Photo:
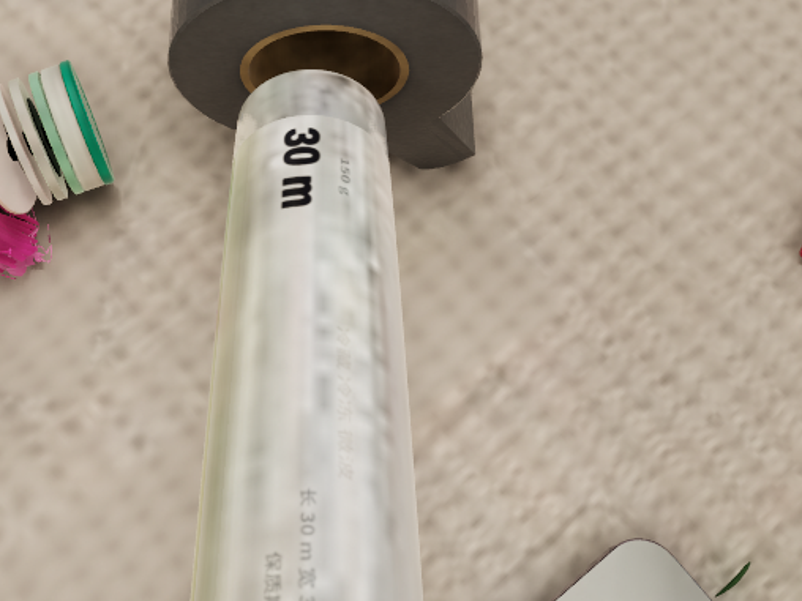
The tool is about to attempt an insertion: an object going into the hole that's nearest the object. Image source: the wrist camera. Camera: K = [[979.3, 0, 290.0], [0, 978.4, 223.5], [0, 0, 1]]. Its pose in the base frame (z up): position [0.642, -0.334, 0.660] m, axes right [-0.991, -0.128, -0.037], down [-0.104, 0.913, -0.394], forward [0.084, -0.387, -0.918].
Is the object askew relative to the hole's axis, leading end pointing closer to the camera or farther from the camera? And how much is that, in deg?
Farther, 20 degrees
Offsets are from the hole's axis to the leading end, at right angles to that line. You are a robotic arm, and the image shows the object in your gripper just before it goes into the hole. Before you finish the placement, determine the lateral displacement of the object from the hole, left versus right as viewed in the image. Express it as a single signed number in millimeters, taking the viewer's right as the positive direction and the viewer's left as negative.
-3.3 mm
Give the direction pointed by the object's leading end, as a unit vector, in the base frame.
[0.11, -0.93, -0.35]
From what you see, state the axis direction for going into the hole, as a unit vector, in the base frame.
[0.12, -0.99, 0.00]
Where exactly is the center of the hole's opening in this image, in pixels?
(324, 73)
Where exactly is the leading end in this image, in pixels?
(311, 125)
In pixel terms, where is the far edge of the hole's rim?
(323, 111)
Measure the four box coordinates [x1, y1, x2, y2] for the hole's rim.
[248, 30, 400, 111]
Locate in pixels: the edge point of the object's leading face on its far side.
(311, 177)
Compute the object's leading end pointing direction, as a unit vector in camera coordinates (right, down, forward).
[0.02, -0.73, 0.69]
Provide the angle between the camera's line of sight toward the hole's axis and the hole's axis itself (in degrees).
58 degrees
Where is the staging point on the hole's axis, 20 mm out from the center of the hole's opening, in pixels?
(324, 142)
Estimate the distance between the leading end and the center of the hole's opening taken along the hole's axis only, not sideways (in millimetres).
14.9 mm
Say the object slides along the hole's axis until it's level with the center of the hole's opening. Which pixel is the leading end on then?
(311, 74)
